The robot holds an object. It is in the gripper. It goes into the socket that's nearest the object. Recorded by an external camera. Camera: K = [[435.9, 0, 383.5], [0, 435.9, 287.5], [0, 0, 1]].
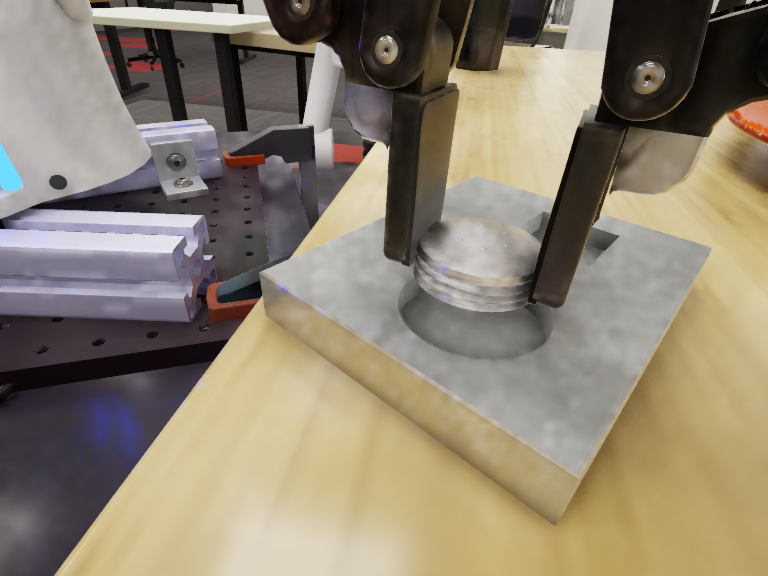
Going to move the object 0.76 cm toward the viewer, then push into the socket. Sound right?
Yes. It's already straight, so go ahead.
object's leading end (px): (475, 274)
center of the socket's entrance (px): (474, 306)
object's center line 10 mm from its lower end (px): (482, 238)
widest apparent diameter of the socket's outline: 158 px
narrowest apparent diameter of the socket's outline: 90 px
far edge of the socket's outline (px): (481, 267)
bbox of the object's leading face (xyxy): [413, 245, 539, 312]
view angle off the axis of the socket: 55°
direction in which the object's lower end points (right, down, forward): [-0.05, 0.83, 0.56]
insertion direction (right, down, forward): [-0.03, 0.83, 0.56]
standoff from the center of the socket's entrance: 0.40 cm
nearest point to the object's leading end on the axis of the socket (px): (476, 292)
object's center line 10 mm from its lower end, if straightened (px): (481, 238)
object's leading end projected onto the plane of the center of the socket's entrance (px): (472, 288)
